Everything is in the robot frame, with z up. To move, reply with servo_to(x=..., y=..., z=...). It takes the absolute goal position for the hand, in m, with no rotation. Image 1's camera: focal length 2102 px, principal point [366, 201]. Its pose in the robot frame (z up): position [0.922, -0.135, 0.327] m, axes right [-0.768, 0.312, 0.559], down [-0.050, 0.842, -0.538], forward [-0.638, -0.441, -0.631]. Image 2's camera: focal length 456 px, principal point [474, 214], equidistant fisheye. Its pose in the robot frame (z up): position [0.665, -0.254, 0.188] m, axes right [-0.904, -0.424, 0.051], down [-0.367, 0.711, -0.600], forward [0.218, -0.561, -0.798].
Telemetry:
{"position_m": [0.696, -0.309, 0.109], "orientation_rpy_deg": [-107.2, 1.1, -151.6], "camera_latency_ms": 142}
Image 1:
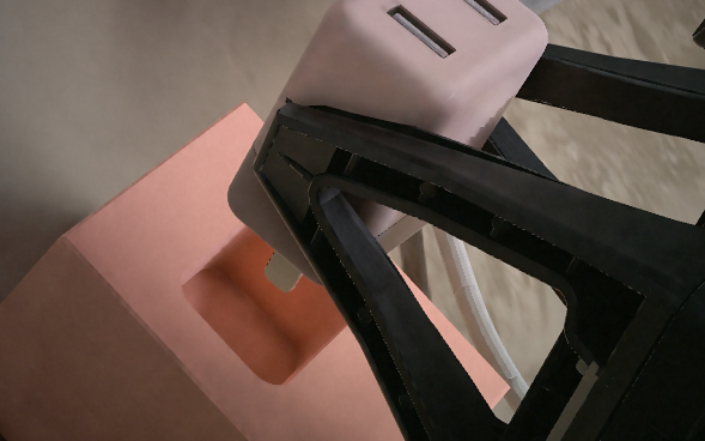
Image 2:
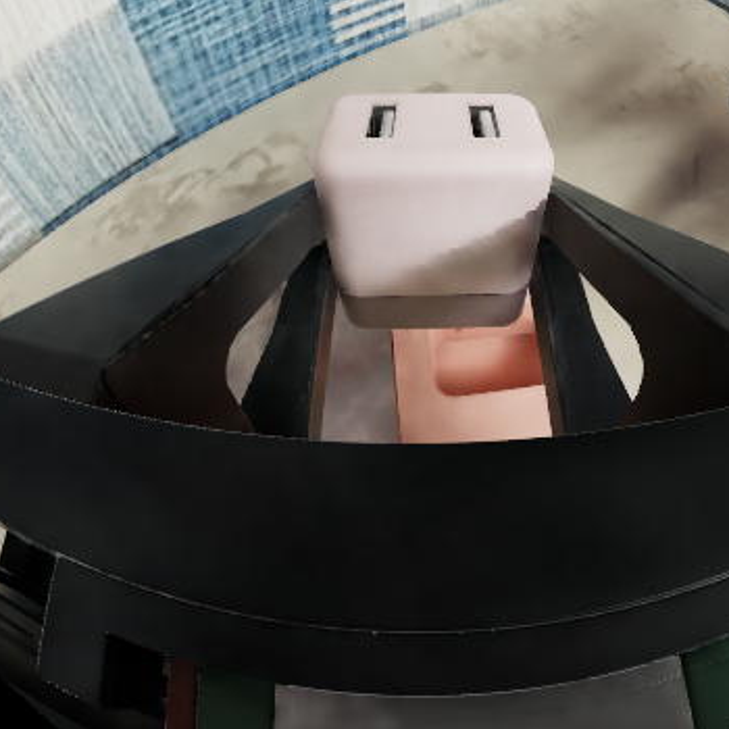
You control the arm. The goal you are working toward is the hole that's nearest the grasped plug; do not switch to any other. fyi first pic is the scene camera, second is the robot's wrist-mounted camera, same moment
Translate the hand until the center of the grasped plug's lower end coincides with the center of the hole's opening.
servo_to(x=0.679, y=-0.320, z=0.085)
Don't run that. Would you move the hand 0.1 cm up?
servo_to(x=0.696, y=-0.309, z=0.110)
